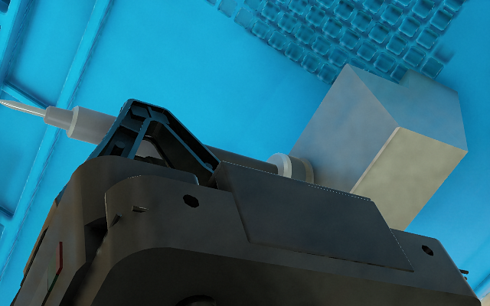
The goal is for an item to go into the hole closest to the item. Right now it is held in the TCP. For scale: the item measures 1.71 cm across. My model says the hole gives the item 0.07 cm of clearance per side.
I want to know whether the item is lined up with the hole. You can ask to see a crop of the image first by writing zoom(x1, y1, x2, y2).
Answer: zoom(240, 120, 340, 220)
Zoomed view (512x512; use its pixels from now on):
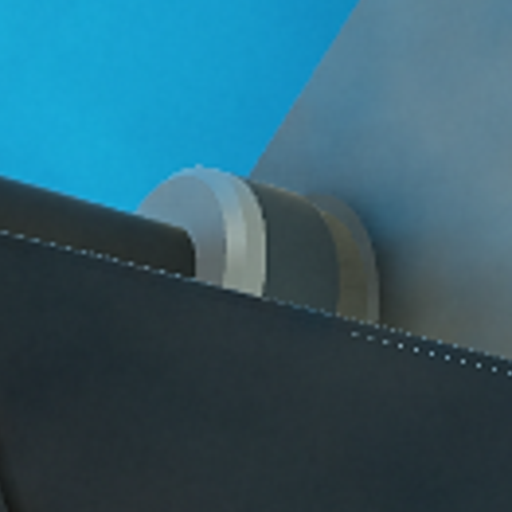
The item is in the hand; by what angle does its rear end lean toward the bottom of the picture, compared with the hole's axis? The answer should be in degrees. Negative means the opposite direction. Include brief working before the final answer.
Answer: Leading end at (272, 317)
10 mm back along its center line: (148, 283)
If it were straight, that would be at (149, 283)
The difference has a component of 0.2 px toward the top of the picture
At about 15.01 px/mm, that's 0.2 / 15.01 = 0.0 mm
Its rear end leans asin(0.0 / 10) = 0° that way
Answer: 0
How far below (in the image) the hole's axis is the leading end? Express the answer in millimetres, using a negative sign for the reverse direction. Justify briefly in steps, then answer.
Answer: Leading end at (272, 317), hole at (285, 341)
Gap along the axis ≈ 1.4 mm
Pushed straight in, it lands at (288, 321)
Its miss has a component of 19.4 px toward the top of the picture
Scale that way ≈ 14.63 px/mm
Offset = 19.4 / 14.63 = 1.3 mm
Answer: -1.3
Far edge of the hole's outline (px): (216, 321)
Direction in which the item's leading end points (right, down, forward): [0.86, 0.25, 0.45]
